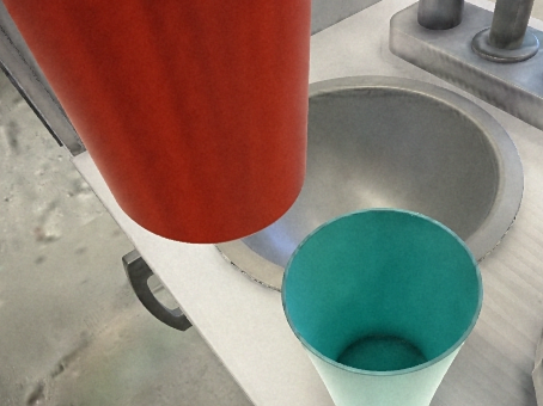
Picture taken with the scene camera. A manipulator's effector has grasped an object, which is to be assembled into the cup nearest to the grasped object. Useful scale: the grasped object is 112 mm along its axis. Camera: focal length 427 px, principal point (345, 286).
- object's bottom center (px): (212, 171)
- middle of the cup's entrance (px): (380, 280)
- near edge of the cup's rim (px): (408, 368)
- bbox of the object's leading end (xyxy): [113, 108, 305, 248]
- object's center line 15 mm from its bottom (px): (196, 101)
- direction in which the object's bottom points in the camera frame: [-0.10, 0.48, 0.87]
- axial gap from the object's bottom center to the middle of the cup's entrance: 34.5 mm
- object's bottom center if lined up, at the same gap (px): (379, 171)
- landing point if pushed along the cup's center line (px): (258, 276)
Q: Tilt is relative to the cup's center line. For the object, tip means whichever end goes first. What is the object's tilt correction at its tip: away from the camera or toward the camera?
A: The tip needs 7° toward the camera.
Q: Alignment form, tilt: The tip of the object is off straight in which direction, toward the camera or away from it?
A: The tip is off straight by 7° away from the camera.
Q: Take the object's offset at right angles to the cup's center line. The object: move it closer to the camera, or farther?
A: Closer
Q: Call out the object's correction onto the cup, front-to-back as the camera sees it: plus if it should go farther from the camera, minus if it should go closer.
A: -9.2 mm
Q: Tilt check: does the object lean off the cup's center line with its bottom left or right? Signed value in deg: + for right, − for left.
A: -9
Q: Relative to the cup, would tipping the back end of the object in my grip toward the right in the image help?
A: No
